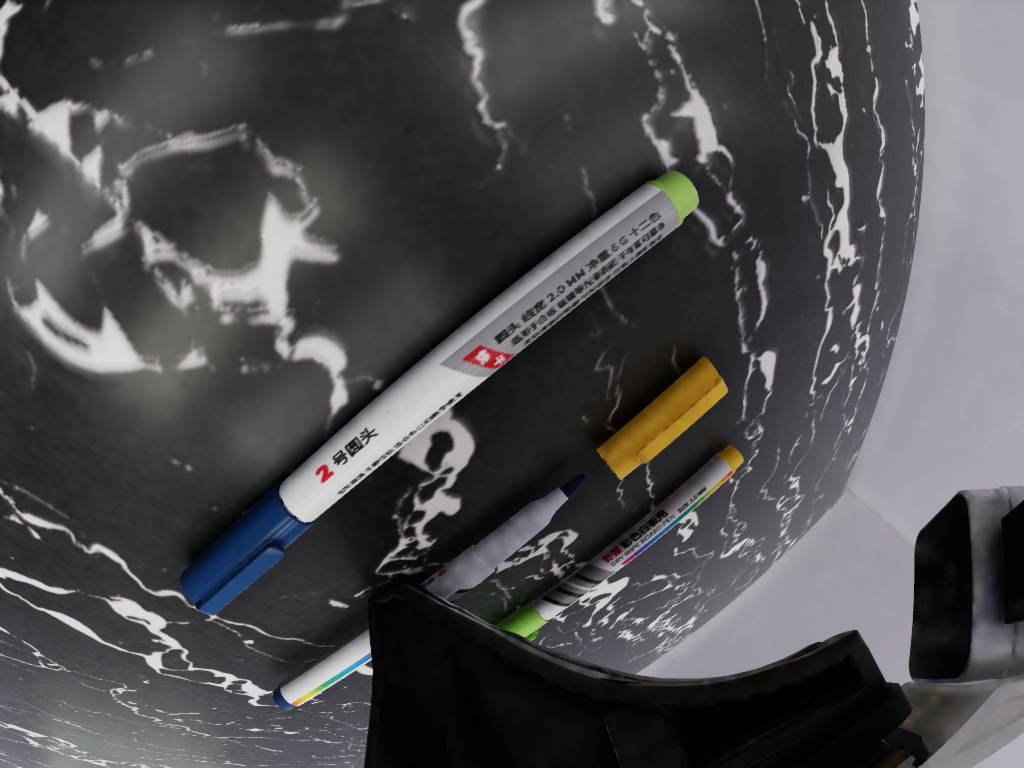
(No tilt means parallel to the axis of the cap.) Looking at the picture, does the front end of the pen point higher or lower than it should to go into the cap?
higher
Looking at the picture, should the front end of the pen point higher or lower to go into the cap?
lower
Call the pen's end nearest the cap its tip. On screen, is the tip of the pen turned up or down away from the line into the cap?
up
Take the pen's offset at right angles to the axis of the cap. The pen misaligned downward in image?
No
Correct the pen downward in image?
Yes
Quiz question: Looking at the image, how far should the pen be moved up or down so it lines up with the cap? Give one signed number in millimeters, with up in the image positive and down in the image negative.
-2.0 mm
